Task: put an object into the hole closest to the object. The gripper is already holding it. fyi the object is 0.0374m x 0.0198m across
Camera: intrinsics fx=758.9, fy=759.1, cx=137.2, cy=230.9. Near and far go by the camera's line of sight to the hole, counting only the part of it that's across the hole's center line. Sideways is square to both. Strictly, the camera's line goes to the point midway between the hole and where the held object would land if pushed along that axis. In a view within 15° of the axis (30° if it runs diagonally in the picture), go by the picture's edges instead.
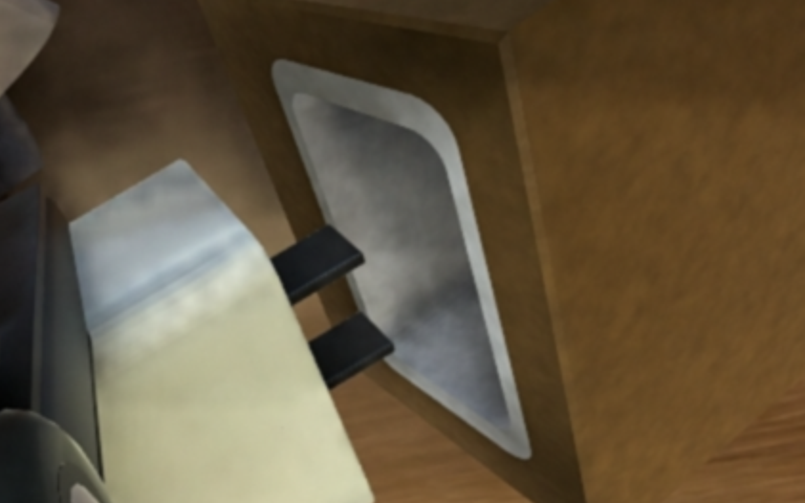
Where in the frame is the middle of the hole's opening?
(401, 266)
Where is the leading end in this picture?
(363, 288)
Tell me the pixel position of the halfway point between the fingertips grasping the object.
(61, 403)
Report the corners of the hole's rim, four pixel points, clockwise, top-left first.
(284, 87), (438, 137), (515, 440), (379, 345)
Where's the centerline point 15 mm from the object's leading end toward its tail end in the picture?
(232, 366)
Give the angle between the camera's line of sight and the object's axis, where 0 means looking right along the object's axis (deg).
76
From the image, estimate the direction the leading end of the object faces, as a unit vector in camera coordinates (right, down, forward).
[0.86, -0.51, 0.04]
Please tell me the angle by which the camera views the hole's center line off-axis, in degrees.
66
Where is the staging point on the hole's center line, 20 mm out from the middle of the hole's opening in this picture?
(247, 381)
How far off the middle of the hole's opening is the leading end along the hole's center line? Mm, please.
5.5 mm
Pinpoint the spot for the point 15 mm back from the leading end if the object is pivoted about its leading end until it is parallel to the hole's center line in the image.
(243, 377)
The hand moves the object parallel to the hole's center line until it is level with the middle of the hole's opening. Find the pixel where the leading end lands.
(405, 256)
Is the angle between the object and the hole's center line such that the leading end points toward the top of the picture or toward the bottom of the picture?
Down
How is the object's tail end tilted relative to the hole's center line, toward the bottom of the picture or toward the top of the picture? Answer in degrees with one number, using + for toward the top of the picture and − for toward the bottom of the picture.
6
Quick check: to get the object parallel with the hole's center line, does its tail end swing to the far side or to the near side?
Near side
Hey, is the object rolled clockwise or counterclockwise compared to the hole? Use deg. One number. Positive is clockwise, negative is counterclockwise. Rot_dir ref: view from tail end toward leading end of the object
3
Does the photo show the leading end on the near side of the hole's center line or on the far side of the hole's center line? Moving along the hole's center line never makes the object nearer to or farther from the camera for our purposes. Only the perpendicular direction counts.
Near side
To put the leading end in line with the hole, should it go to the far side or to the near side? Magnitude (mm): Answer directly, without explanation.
2.3 mm to the far side
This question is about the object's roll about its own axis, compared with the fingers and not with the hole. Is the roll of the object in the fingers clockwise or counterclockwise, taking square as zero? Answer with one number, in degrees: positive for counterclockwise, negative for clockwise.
-8
